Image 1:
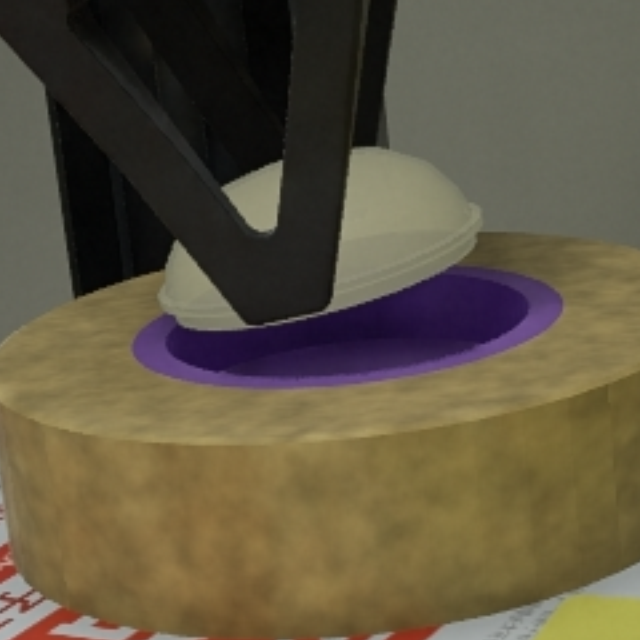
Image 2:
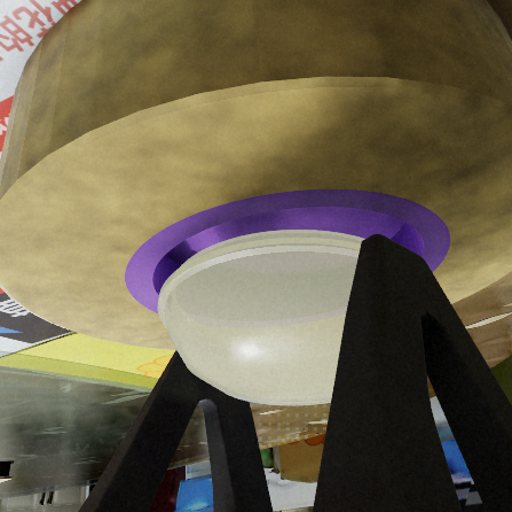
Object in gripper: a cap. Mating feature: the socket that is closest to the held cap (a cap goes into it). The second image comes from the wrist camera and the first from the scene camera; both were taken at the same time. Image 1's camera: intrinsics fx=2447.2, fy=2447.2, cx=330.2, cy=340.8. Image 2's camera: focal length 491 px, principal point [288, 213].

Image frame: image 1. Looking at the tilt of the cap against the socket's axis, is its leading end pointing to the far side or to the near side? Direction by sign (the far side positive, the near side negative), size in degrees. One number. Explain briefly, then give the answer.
Leading end at [325, 276]
10 mm back along its center line: [310, 222]
If it were straight, that would be at [319, 221]
The difference has a component of 0.4 px to the far side
At about 1.31 px/mm, that's 0.4 / 1.31 = 0.3 mm
Its tail end leans asin(0.3 / 10) = 2° that way, so its leading end points to the near side
Final answer: -2
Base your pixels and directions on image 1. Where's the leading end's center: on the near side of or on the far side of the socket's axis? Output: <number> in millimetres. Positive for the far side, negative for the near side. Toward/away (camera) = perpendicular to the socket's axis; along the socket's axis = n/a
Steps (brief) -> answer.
Image 1: leading end at [325, 276], socket at [346, 321]
Image 2: leading end at [294, 298], socket at [290, 276]
Let g be the gap along the axis, d the offset away from image 1's camera, and s the offset to the right in image 1
s ≈ -2.8 mm
In image 1 it looks 8.2 mm out along the axis: 0.96 g + 0.27 d = 8.2
In image 2 it looks 0.1 mm across the axis (right is positive): 0.61 d + 0.79 s = 0.1
Solving: g = 7.5 mm, d = 3.8 mm
Final answer: 3.8
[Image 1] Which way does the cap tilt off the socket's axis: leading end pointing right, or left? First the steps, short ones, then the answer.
Leading end at [325, 276]
10 mm back along its center line: [310, 222]
If it were straight, that would be at [319, 221]
The difference has a component of 8.7 px left
At about 5.78 px/mm, that's 8.7 / 5.78 = 1.5 mm
Its tail end leans asin(1.5 / 10) = 9° that way, so its leading end points right
Final answer: right
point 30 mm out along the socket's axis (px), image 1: [328, 152]
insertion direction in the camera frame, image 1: [0.10, 0.96, 0.27]
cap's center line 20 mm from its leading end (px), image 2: [296, 390]
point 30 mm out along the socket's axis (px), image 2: [308, 410]
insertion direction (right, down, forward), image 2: [-0.12, -0.86, 0.50]
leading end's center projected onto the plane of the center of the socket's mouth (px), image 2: [290, 268]
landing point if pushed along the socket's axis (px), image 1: [330, 317]
